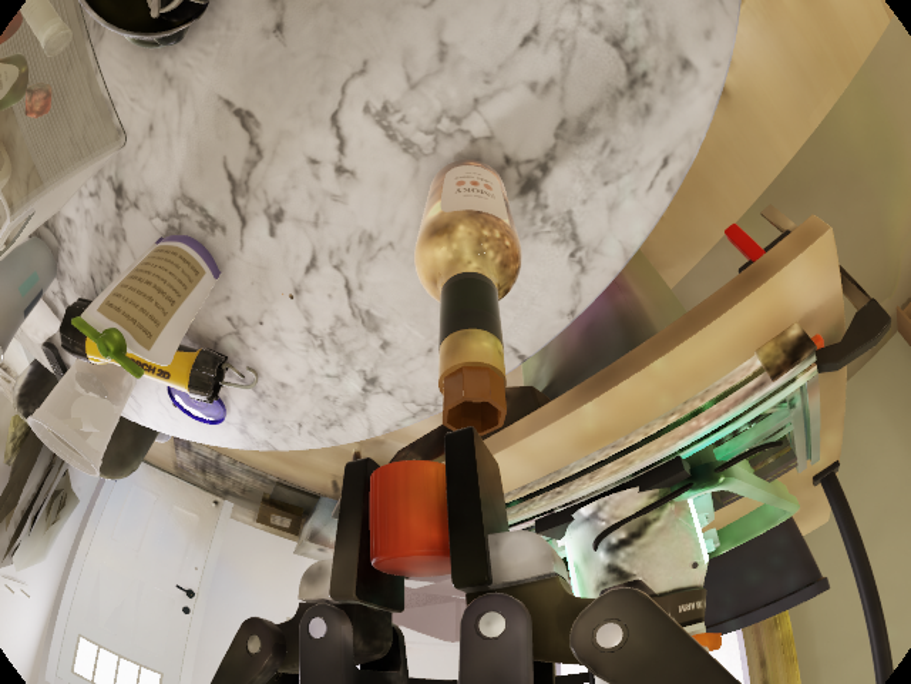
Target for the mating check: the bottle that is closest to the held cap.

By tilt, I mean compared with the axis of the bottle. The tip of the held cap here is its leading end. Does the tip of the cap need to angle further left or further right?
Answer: Further right
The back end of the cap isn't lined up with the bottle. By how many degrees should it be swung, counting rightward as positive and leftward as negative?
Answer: -3.2°
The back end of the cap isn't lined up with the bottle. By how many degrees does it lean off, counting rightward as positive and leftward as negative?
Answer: +3.2°
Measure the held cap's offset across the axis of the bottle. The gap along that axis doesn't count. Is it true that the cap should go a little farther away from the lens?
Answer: Yes
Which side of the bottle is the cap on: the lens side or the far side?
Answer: the lens side
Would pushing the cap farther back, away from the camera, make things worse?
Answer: No
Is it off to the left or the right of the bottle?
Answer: left
